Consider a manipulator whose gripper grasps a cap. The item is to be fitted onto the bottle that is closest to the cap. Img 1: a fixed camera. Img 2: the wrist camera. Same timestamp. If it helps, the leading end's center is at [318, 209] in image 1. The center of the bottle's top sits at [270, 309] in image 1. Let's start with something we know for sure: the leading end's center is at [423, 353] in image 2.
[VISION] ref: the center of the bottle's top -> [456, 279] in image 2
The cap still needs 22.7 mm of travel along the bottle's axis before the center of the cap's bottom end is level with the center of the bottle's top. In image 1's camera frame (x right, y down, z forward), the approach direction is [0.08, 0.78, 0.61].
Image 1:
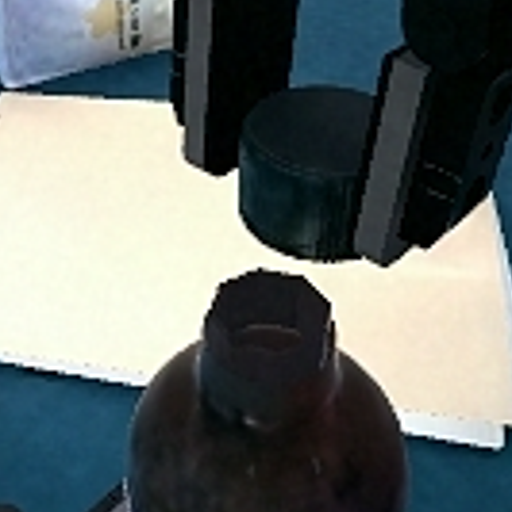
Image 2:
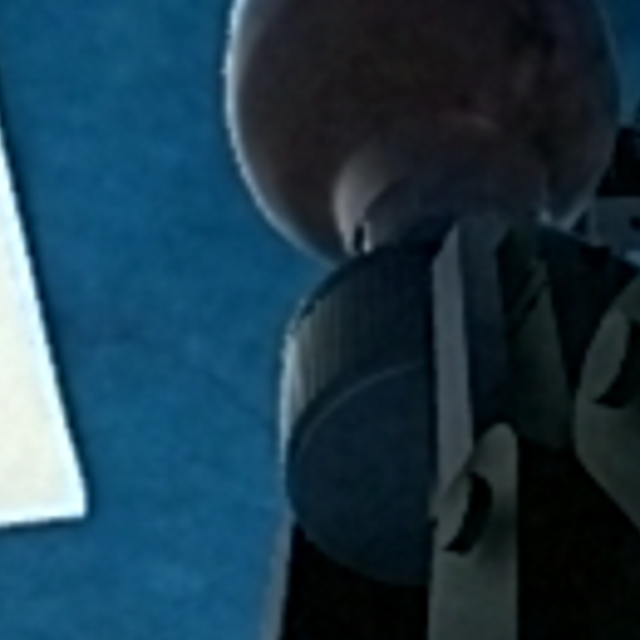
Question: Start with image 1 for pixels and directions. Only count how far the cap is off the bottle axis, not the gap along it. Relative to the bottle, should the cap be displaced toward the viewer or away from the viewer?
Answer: Toward the viewer
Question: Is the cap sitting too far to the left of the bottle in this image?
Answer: No
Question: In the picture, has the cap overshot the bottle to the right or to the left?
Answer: It has overshot to the right.
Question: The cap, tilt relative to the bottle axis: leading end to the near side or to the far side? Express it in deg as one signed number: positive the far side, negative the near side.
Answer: -1
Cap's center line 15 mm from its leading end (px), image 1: [325, 144]
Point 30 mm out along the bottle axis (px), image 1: [275, 193]
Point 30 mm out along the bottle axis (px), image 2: [485, 448]
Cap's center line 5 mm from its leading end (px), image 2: [426, 383]
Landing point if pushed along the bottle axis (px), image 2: [408, 234]
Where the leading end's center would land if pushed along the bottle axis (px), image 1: [311, 295]
